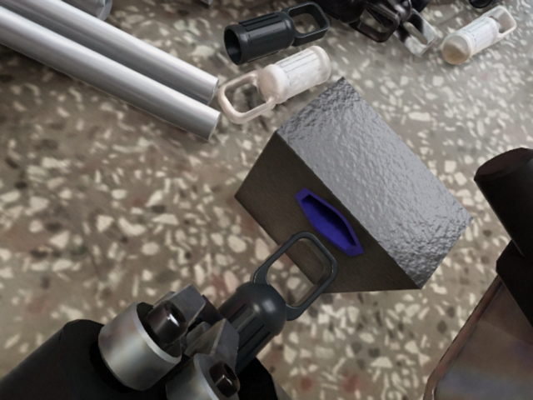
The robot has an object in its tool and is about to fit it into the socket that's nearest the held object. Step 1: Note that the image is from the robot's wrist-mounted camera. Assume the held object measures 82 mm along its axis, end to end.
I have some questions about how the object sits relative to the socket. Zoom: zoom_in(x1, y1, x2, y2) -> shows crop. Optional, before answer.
zoom_in(170, 140, 410, 380)
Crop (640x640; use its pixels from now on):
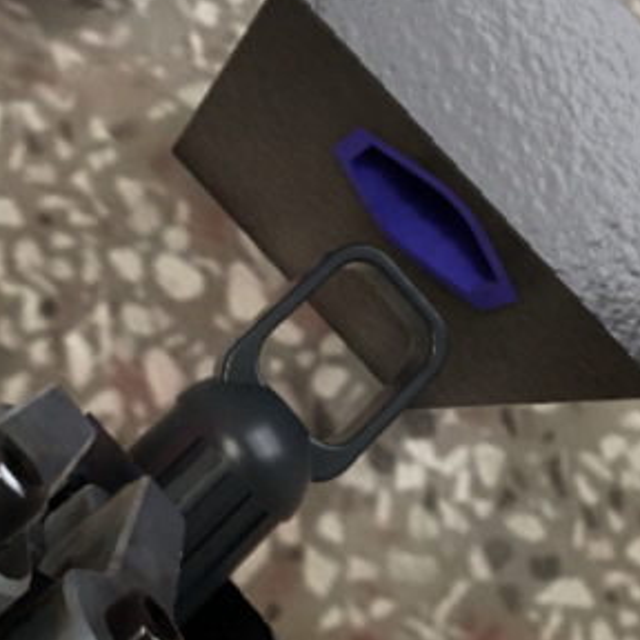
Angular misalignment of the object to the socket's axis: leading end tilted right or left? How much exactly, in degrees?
Right, 2°
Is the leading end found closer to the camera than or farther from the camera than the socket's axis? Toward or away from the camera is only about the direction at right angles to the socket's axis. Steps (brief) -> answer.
Leading end at [405, 286], socket at [422, 221]
Gap along the axis ≈ 6.6 mm
Pushed straight in, it lands at [428, 262]
Its miss has a component of 25.7 px farther from the camera
Scale that way ≈ 2.43 px/mm
Offset = 25.7 / 2.43 = 10.6 mm
Answer: Farther
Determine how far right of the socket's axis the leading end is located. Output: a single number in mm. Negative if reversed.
5.7
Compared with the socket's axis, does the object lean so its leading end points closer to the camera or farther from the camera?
Closer
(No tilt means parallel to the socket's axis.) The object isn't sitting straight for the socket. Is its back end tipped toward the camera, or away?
Away
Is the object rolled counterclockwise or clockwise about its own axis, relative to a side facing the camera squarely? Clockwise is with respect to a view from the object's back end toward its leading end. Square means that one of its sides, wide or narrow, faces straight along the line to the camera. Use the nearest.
Clockwise
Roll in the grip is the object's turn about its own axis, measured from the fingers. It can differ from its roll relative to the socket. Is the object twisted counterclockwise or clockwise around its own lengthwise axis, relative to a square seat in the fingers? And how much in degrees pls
Counterclockwise, 5°
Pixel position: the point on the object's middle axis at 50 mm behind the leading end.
[199, 489]
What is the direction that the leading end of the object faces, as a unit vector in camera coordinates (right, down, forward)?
[0.72, -0.62, 0.30]
